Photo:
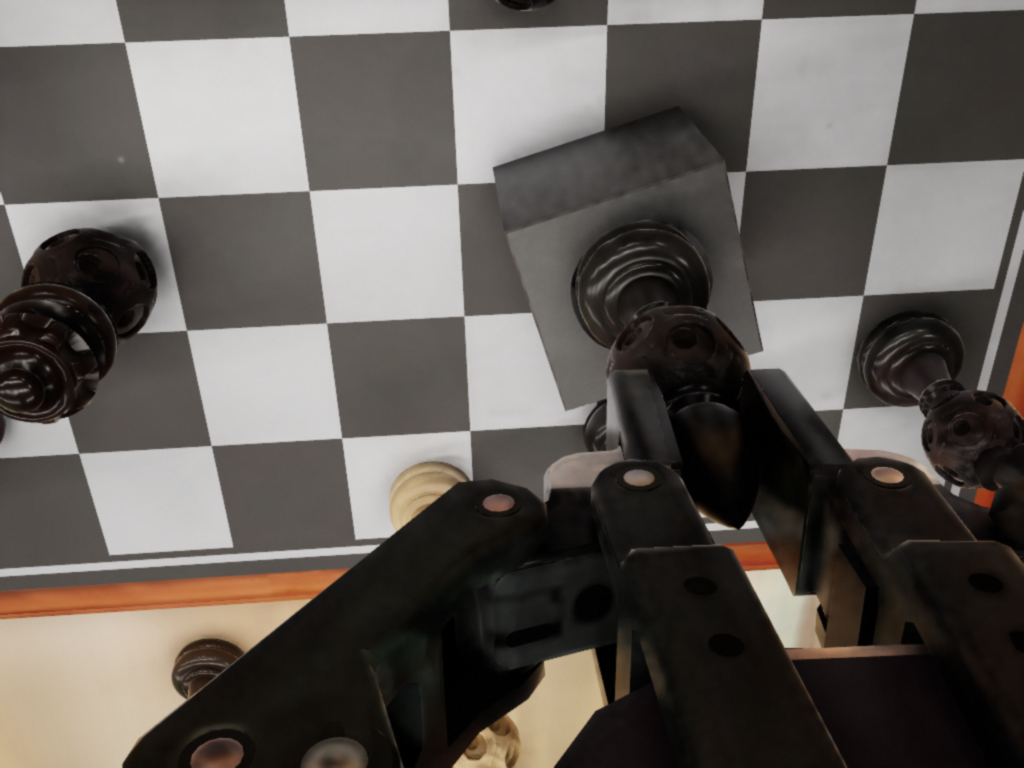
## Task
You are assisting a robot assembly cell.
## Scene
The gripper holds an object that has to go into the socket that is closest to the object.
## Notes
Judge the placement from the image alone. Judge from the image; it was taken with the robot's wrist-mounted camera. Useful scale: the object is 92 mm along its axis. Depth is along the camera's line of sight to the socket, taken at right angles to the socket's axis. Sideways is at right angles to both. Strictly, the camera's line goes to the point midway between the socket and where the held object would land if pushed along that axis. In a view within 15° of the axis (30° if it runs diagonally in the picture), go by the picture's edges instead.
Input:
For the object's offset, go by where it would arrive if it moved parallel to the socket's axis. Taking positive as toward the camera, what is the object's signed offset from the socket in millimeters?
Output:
+5 mm
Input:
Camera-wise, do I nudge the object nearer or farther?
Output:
farther
